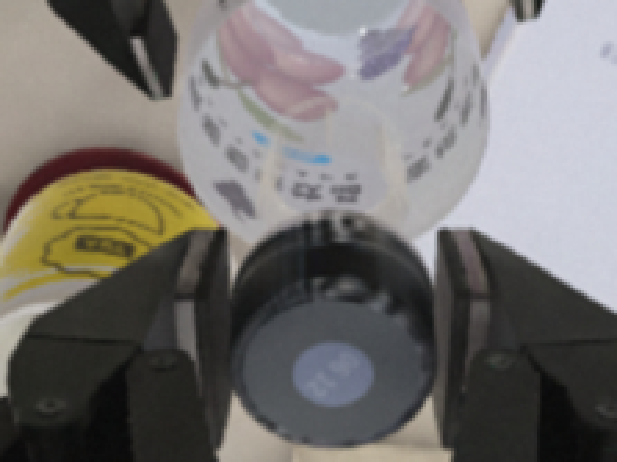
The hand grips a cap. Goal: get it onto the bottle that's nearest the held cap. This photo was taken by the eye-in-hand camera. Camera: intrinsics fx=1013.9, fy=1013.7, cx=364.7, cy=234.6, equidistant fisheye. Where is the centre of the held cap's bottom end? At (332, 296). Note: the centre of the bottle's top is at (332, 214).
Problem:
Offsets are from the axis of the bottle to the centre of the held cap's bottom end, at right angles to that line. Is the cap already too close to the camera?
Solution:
No

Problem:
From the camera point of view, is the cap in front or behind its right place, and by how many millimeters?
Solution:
Behind, 5.1 mm

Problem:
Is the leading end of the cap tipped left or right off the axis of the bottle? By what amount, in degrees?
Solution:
0°

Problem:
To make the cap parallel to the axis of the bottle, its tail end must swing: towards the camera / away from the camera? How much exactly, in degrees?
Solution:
Away, 1°

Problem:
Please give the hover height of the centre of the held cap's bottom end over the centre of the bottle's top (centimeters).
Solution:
1.75 cm

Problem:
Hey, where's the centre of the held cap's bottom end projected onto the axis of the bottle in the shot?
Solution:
(332, 269)

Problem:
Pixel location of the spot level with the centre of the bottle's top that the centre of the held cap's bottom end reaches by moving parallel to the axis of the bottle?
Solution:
(331, 240)
